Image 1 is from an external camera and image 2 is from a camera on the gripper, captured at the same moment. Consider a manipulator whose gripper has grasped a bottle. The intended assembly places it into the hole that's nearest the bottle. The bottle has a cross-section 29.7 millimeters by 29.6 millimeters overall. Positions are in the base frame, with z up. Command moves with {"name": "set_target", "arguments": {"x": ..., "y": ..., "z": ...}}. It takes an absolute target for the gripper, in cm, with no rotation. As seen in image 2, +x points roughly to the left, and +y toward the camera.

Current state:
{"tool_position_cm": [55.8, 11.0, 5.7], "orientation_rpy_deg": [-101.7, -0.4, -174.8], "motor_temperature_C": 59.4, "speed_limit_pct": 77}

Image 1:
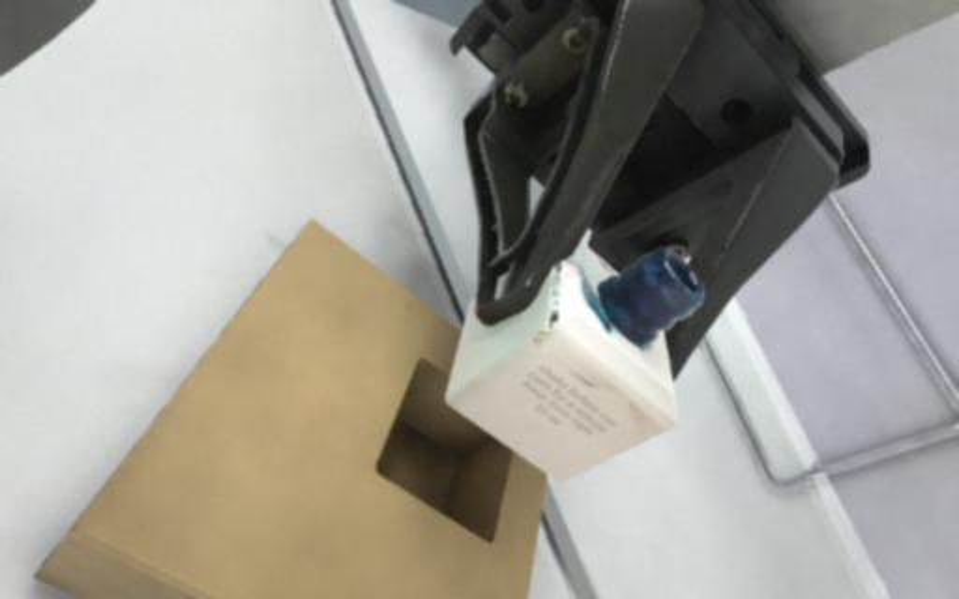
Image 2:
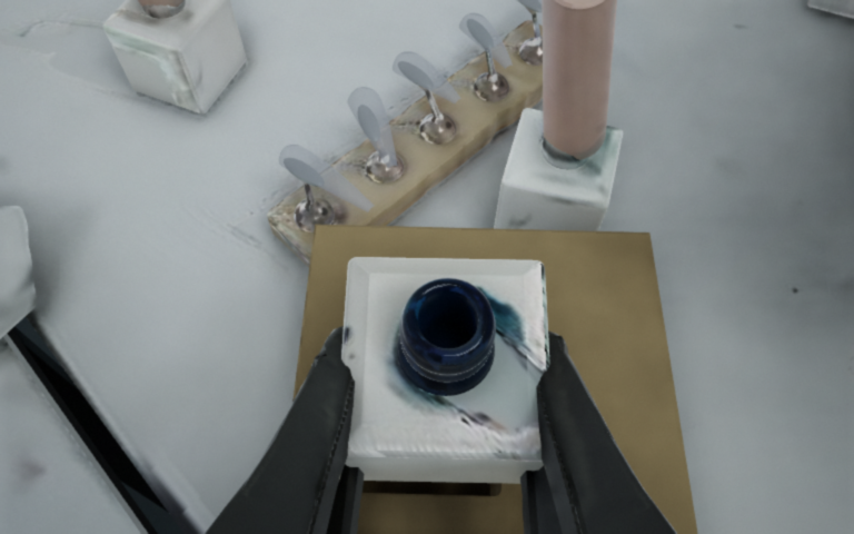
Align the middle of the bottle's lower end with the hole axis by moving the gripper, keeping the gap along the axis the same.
{"name": "set_target", "arguments": {"x": 56.1, "y": 10.7, "z": 5.7}}
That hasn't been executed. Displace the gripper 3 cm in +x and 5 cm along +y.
{"name": "set_target", "arguments": {"x": 58.8, "y": 16.0, "z": 5.7}}
